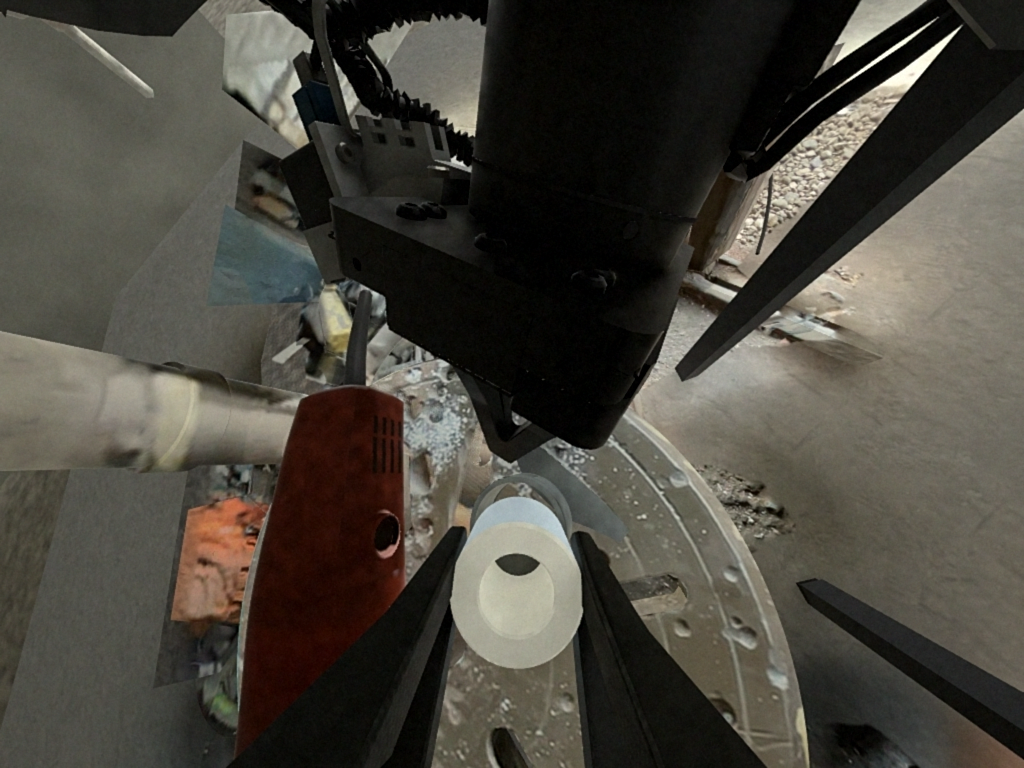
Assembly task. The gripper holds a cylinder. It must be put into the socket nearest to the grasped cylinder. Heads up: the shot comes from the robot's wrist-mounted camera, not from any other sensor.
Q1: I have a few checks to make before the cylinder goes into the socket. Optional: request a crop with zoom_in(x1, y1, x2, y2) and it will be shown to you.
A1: zoom_in(390, 450, 640, 700)
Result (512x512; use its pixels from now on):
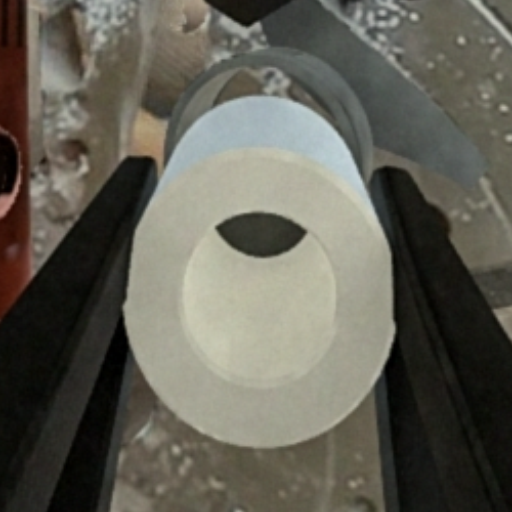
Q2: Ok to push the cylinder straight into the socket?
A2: No. Tilt the cylinder's rear end 14° to the left and 5° toward the top of the picture, pivoting on its leading end. Move the cylinder 3.1 mm to the left and 3.6 mm toward the top of the picture. Then guide it straight in.
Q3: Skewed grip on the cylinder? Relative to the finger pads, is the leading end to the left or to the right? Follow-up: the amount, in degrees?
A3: 0°
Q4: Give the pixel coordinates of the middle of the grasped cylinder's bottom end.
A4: [262, 195]
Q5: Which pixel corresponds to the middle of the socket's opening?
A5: [257, 161]
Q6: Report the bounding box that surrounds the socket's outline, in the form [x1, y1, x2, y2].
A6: [173, 65, 348, 263]
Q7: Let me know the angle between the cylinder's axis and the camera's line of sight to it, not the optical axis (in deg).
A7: 20
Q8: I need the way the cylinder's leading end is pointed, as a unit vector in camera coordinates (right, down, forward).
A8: [0.03, 0.15, 0.99]
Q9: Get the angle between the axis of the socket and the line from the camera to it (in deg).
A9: 20
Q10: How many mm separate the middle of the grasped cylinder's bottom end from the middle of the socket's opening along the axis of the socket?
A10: 8.1 mm
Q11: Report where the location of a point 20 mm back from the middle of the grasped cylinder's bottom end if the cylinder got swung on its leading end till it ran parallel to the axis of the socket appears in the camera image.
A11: [226, 234]
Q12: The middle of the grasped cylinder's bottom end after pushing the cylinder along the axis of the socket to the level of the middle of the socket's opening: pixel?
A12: [273, 183]
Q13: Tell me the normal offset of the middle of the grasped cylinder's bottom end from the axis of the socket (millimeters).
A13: 4.8
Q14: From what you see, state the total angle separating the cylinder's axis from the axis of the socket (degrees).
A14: 15
